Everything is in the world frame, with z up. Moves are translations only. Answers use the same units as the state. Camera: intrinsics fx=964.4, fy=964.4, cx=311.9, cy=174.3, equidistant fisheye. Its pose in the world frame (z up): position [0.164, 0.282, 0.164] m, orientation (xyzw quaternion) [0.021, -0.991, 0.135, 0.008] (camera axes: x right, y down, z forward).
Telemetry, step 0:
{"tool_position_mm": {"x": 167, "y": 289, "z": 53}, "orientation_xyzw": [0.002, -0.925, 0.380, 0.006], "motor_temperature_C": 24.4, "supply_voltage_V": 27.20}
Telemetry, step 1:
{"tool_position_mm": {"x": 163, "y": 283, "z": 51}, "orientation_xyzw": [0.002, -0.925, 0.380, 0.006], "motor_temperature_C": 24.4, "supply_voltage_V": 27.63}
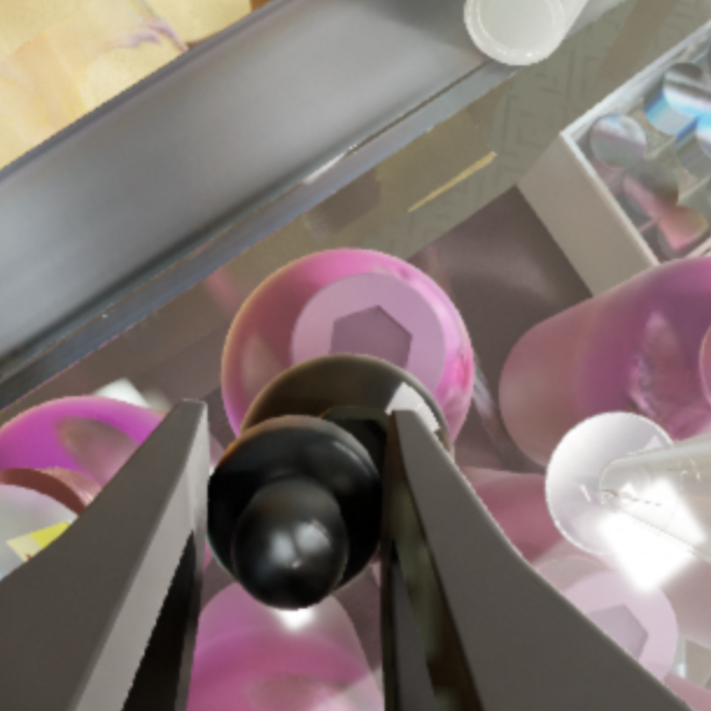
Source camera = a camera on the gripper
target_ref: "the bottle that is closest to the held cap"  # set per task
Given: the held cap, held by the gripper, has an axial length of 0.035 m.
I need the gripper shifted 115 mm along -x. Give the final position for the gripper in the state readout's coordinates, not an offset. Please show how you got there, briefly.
Now at {"x": 163, "y": 283, "z": 51}
Move by {"x": -115, "y": 0, "z": 0}
x: 163 - 115 = 48
y: 283 + 0 = 283
z: 51 + 0 = 51
Final answer: {"x": 48, "y": 283, "z": 51}
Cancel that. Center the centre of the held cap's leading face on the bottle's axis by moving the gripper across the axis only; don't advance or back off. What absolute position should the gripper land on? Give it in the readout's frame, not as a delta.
{"x": 155, "y": 279, "z": 51}
